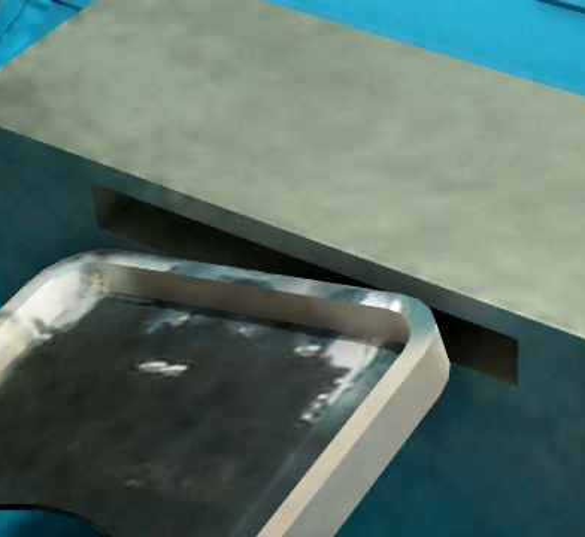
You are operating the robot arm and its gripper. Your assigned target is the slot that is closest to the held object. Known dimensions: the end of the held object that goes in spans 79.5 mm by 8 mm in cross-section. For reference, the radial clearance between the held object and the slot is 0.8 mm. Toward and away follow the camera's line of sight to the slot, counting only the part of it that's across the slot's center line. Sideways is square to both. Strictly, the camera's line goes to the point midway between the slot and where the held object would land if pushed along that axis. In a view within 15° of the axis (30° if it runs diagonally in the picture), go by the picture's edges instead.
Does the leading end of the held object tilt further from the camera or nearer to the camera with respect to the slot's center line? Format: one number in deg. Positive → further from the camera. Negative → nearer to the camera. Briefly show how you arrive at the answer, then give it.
If it were straight, the held object would be seen about 54° from end-on
It's seen about 57° from end-on
Its rear end leans 57 - 54 = 3° further from the camera, so its leading end points nearer to the camera
=> -3

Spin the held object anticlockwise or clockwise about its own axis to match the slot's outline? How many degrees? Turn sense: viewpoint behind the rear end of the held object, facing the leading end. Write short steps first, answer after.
Across its leading end, its midline runs from (251, 270) to (267, 309)
Matched to the slot, that would run from (255, 271) to (262, 308)
So it's rolled about 13° anticlockwise
=> clockwise, 13 deg

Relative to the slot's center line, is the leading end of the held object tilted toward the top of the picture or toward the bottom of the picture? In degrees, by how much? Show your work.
Leading end at (259, 290)
50 mm back along its center line: (58, 512)
If it were straight, that would be at (49, 494)
The difference has a component of 19.2 px toward the bottom of the picture
At about 7.21 px/mm, that's 19.2 / 7.21 = 2.7 mm
Its rear end leans asin(2.7 / 50) = 3° that way, so its leading end points toward the top of the picture
=> up, 3 deg

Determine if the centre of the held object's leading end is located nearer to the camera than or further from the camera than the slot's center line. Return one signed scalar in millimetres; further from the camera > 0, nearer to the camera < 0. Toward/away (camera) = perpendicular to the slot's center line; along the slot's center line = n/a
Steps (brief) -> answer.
Leading end at (259, 290), slot at (293, 278)
Gap along the axis ≈ 4.2 mm
Pushed straight in, it lands at (274, 275)
Its miss has a component of 10.6 px further from the camera
Scale that way ≈ 3.81 px/mm
Offset = 10.6 / 3.81 = 2.8 mm
=> 2.8
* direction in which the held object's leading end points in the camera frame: [0.49, -0.61, 0.62]
